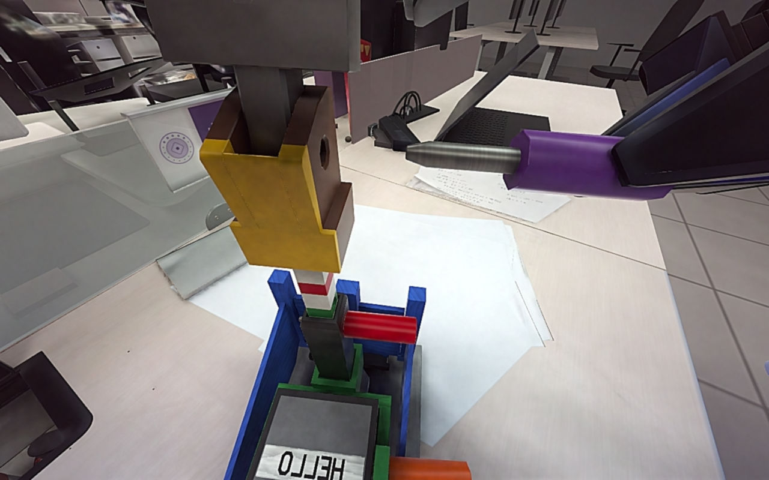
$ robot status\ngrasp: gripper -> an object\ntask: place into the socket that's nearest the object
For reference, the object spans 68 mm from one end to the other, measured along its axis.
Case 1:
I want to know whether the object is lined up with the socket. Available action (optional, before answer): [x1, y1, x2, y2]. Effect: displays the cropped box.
[290, 30, 540, 280]
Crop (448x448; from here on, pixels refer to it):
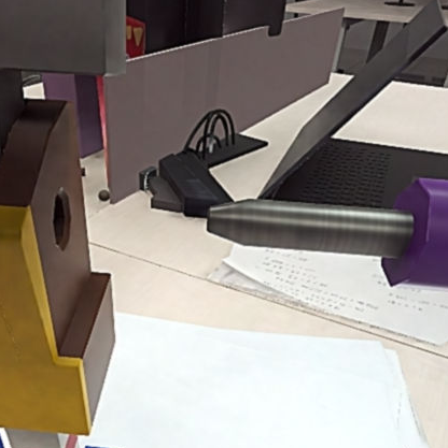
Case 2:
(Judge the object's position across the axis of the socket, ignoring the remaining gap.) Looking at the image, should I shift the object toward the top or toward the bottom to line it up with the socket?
Shift it toward the bottom of the image.
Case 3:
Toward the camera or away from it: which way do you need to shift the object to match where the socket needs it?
Toward
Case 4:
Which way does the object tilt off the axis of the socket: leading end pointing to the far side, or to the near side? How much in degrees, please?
Near side, 1°
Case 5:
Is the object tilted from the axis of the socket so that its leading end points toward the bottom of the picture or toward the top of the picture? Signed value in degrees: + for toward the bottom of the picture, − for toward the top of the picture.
0
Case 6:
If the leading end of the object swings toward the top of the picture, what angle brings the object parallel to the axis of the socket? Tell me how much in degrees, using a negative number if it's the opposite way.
0
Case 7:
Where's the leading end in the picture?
(207, 219)
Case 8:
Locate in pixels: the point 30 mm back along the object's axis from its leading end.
(402, 234)
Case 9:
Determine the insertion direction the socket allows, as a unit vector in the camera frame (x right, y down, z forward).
[-0.99, -0.09, 0.05]
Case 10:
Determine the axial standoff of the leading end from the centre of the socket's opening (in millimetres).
22.6 mm
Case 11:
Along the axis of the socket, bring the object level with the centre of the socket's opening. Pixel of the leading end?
(63, 209)
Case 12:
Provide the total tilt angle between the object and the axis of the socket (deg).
1°
